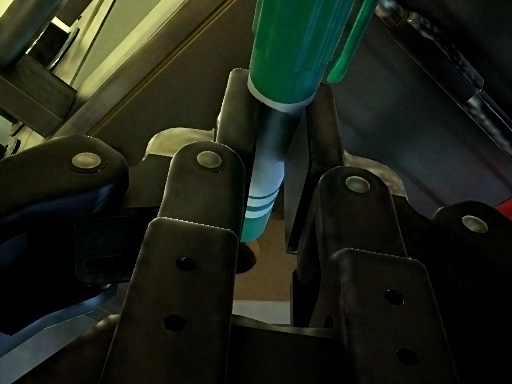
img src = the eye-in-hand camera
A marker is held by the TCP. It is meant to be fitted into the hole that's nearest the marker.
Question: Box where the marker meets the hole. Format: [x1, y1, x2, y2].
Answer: [160, 110, 370, 320]
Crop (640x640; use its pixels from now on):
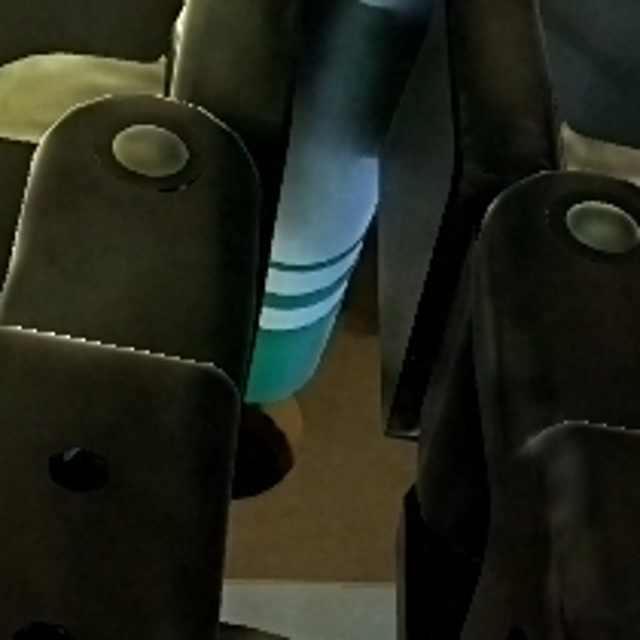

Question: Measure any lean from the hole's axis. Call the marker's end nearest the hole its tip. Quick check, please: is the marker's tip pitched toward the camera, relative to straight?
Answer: No

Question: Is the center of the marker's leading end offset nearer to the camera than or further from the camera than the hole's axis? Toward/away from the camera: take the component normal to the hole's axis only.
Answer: Further

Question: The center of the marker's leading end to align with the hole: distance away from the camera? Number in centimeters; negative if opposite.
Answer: -0.45

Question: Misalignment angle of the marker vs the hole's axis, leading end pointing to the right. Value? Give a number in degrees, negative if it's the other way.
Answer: 0
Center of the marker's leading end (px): (254, 340)
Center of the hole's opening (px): (227, 427)
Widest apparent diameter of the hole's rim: 152 px
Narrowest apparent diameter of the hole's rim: 140 px
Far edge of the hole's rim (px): (246, 360)
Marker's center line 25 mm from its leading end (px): (280, 248)
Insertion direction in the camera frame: [-0.13, 0.46, 0.88]
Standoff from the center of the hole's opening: 1.45 cm
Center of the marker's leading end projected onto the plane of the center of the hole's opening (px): (239, 393)
